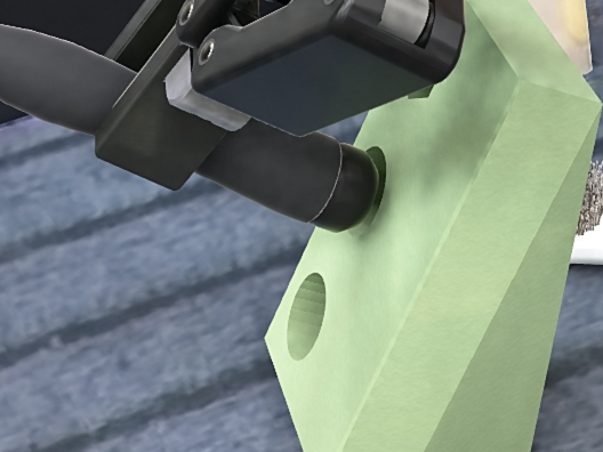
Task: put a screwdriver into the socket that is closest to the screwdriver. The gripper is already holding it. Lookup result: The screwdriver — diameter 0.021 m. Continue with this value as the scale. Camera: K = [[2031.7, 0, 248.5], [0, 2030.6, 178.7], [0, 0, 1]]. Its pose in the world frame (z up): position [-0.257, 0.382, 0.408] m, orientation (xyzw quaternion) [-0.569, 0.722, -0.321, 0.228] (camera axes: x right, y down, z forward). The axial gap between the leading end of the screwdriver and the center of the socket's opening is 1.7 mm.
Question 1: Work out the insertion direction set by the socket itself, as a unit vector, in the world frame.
[-0.16, -0.92, -0.37]

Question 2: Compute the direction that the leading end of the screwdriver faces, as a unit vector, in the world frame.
[-0.20, -0.87, -0.45]

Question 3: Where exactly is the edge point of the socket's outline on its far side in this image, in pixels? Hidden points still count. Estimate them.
(347, 186)

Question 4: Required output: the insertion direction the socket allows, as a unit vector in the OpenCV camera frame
[0.91, 0.24, 0.34]

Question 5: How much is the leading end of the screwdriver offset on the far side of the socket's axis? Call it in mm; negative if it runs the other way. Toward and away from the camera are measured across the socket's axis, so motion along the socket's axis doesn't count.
-6

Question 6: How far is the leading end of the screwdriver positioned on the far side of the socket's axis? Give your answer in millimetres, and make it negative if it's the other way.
-6

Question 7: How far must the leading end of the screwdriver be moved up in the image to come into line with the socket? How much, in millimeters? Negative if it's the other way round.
1

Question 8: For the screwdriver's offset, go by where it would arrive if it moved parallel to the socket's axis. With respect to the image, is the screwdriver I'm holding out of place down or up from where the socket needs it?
down

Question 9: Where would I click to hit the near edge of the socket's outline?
(382, 196)

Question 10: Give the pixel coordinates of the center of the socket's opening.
(364, 191)

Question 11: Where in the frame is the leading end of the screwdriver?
(366, 198)

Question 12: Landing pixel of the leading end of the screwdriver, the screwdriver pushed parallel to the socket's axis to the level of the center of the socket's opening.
(373, 200)

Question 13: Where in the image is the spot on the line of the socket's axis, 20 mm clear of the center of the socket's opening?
(289, 171)

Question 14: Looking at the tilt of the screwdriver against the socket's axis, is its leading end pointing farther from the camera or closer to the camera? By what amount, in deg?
1 deg farther
